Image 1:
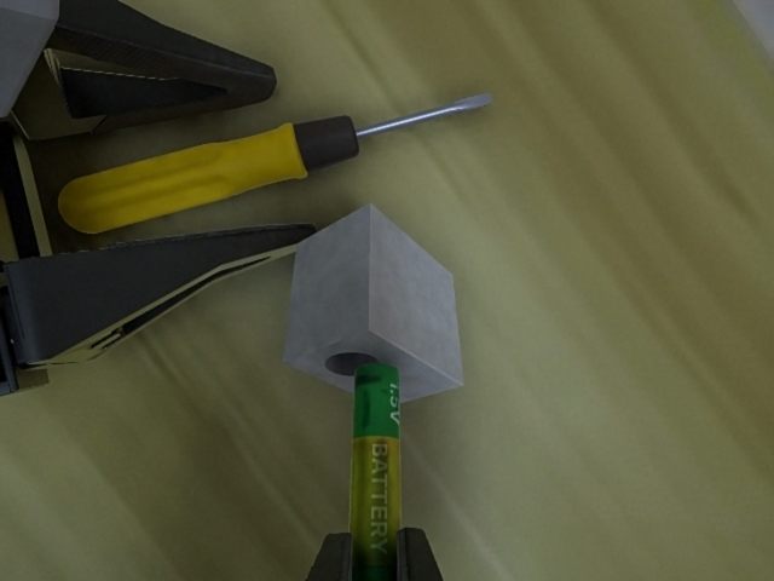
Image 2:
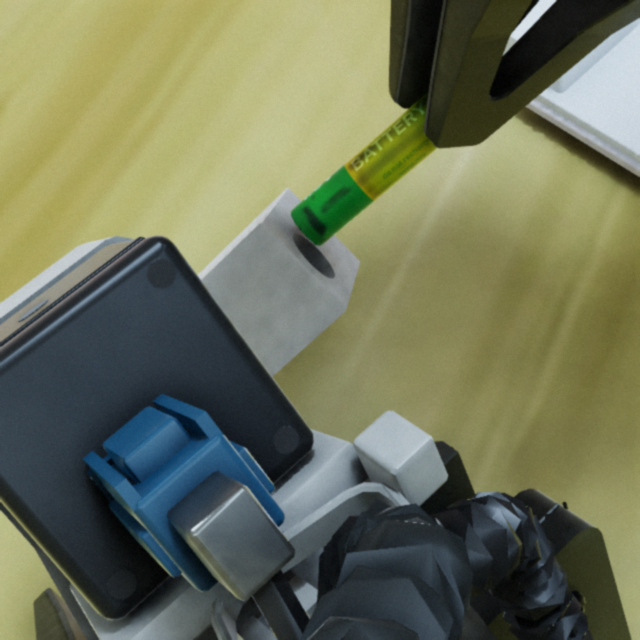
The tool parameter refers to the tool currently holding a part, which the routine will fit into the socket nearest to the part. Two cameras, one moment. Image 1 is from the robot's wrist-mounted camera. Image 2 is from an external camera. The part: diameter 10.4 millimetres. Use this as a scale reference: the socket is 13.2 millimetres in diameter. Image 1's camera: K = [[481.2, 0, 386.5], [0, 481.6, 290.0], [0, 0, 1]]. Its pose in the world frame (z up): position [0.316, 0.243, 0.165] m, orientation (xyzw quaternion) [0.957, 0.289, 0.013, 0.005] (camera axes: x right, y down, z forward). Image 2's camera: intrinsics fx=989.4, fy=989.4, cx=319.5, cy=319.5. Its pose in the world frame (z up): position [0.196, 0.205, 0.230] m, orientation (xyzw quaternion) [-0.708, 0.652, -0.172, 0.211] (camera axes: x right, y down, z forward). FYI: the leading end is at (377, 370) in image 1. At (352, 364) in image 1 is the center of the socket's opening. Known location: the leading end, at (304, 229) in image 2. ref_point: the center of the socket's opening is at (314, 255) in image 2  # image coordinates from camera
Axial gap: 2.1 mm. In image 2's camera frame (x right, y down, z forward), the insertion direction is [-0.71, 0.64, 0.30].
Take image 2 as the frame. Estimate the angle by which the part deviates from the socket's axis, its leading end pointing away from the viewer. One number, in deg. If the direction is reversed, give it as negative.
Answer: -3

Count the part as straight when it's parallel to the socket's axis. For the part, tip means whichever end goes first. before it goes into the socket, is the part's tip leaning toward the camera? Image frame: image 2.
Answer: yes

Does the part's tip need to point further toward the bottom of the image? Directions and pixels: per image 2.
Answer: Yes

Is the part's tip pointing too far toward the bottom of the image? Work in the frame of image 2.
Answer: No
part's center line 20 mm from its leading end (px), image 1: (376, 460)
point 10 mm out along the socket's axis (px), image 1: (351, 405)
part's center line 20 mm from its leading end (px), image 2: (373, 170)
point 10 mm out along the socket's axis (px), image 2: (346, 225)
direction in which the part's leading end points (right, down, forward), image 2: [-0.75, 0.62, 0.24]
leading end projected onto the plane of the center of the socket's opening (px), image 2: (298, 235)
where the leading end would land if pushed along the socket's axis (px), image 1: (377, 361)

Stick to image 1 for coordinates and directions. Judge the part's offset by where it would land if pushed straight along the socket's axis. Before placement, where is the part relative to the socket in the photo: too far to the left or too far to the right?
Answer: It's too far to the right.
